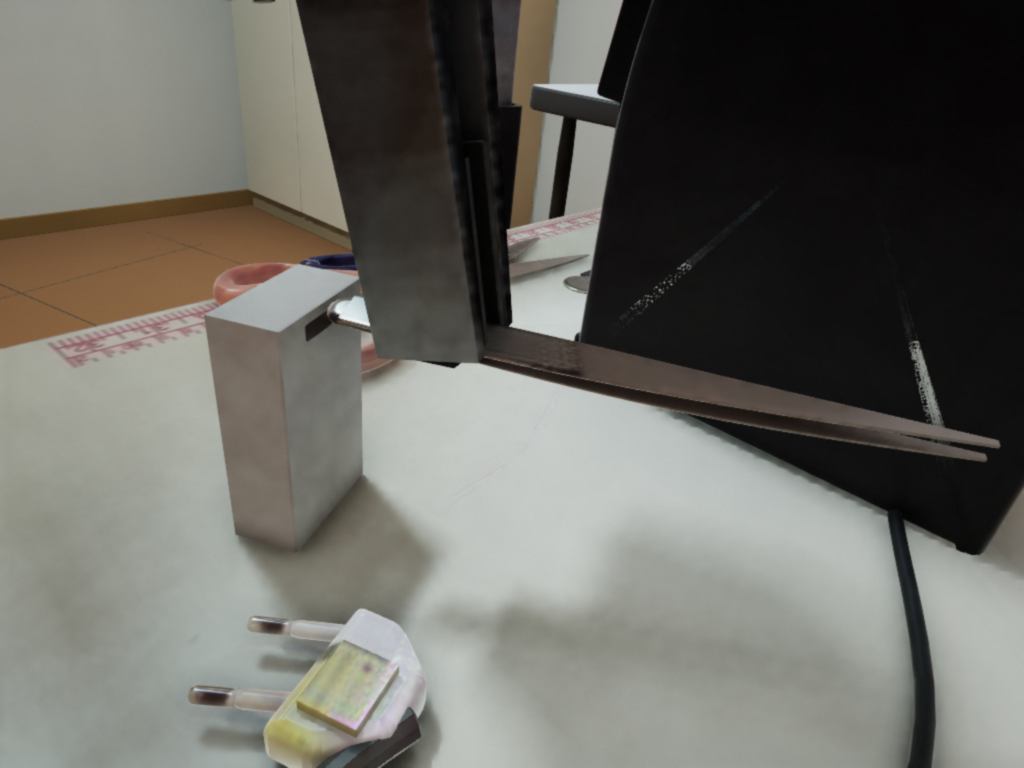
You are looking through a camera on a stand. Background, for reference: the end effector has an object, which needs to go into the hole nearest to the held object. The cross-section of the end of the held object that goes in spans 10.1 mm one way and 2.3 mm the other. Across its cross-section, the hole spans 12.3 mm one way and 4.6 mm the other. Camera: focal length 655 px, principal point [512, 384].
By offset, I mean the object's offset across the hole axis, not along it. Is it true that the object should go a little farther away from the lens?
Yes
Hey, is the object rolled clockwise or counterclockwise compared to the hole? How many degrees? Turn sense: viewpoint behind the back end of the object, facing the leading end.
Counterclockwise, 17°
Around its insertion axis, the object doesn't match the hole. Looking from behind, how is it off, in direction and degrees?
Counter-clockwise by 17°
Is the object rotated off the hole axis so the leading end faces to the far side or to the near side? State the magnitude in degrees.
Near side, 1°
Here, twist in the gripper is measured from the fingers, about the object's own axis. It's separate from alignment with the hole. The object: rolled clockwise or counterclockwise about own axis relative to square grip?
Counterclockwise
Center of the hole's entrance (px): [319, 324]
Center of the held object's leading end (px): [329, 306]
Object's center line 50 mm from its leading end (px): [532, 352]
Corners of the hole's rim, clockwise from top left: [304, 325], [332, 307], [332, 323], [305, 343]
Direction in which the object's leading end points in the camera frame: [-0.96, -0.23, 0.18]
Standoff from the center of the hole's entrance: 2.8 mm
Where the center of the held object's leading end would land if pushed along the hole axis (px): [318, 303]
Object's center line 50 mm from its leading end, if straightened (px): [531, 351]
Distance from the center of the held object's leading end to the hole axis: 5.4 mm
